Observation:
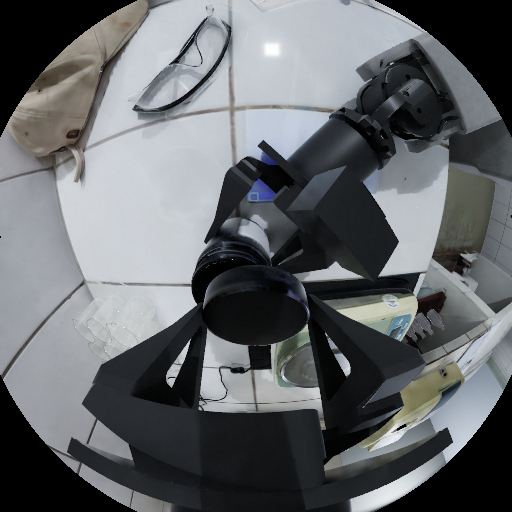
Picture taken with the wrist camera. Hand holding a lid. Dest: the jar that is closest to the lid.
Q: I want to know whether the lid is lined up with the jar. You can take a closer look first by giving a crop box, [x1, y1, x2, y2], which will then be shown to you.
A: [140, 180, 360, 400]
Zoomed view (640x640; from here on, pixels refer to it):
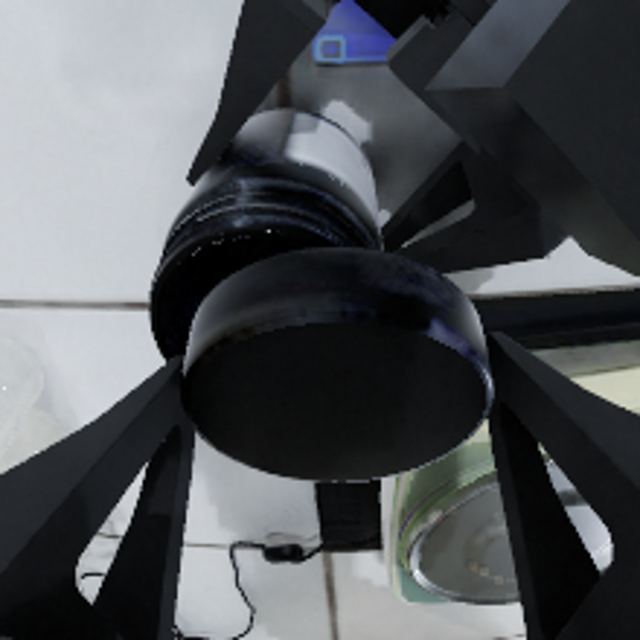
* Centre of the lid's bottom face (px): [336, 355]
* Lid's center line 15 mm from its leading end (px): [338, 412]
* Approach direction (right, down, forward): [0.00, -0.44, 0.90]
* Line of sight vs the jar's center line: 39°
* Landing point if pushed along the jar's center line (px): [337, 326]
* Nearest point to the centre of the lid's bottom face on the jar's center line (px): [256, 363]
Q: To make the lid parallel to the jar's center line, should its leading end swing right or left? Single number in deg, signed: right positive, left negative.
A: 3
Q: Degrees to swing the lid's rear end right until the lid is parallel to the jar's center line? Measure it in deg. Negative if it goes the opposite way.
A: -3
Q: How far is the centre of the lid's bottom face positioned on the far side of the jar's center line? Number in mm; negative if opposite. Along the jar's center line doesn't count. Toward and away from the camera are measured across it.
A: -4.8
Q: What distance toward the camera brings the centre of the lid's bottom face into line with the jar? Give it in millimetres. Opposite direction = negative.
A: -4.8
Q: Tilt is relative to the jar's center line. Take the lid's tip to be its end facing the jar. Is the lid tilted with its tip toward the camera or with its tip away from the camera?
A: It's tilted 12° with its tip toward the camera.
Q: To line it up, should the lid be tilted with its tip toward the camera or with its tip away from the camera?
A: Tilt it 12° with its tip away from the camera.
